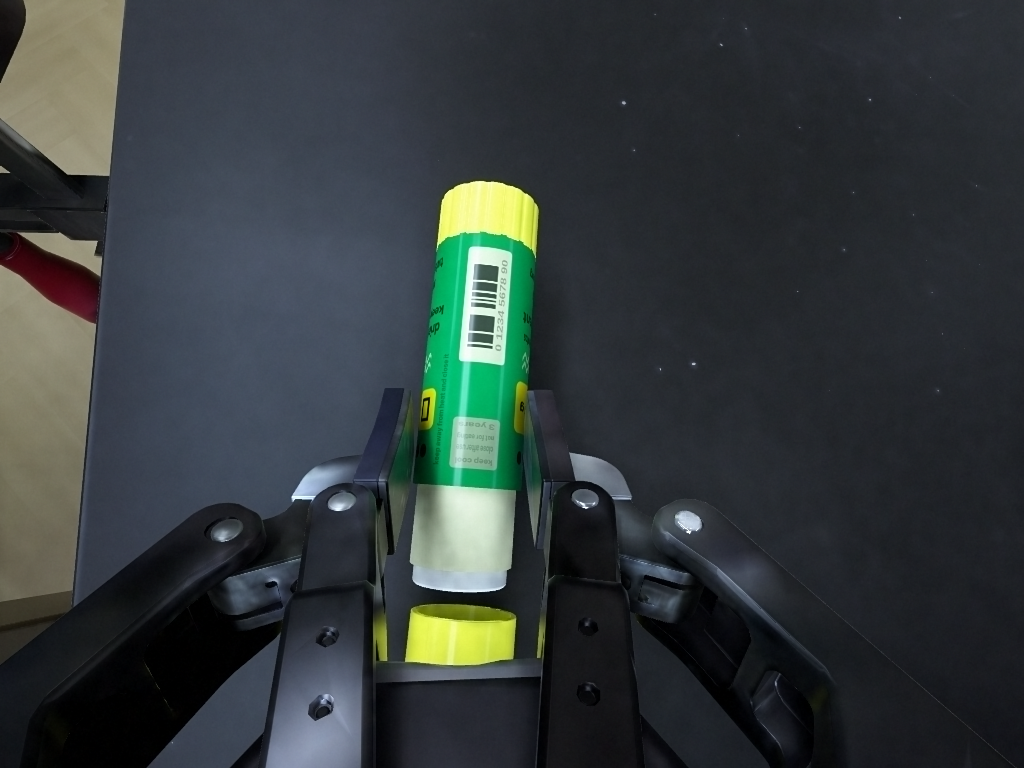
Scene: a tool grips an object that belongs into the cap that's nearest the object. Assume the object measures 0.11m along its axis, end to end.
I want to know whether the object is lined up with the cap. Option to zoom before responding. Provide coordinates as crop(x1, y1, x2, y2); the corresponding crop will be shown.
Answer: crop(170, 288, 650, 768)
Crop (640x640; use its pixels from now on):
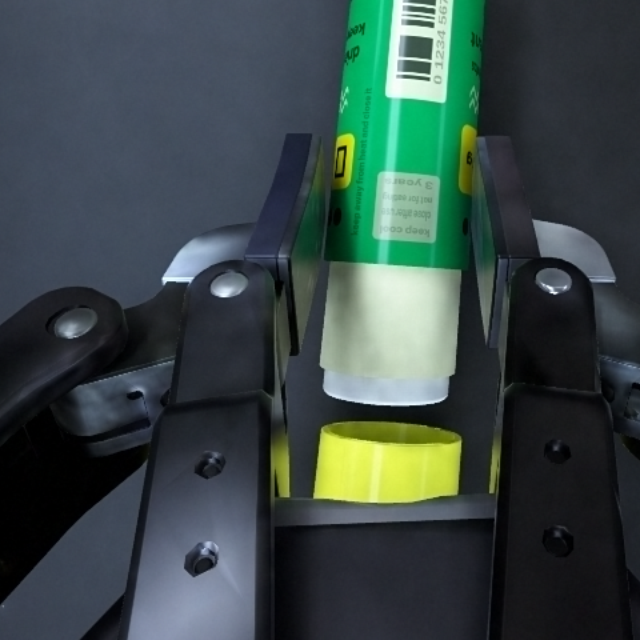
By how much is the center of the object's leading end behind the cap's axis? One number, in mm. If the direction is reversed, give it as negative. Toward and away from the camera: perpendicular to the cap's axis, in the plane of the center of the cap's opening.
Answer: -17
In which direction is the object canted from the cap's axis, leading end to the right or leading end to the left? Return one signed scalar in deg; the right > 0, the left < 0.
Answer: 1
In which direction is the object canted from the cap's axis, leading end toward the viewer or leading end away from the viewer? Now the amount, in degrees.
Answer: 4 degrees away
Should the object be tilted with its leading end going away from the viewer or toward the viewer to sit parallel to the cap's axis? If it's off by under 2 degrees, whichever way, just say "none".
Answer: toward
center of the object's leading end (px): x=385, y=393
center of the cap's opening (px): x=392, y=432
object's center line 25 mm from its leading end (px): x=396, y=265
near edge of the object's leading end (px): x=384, y=406
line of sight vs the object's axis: 80 degrees
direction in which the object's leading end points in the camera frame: [-0.07, 0.98, -0.21]
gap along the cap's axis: 9 mm
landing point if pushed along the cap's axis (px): x=380, y=445
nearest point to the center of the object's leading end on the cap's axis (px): x=396, y=386
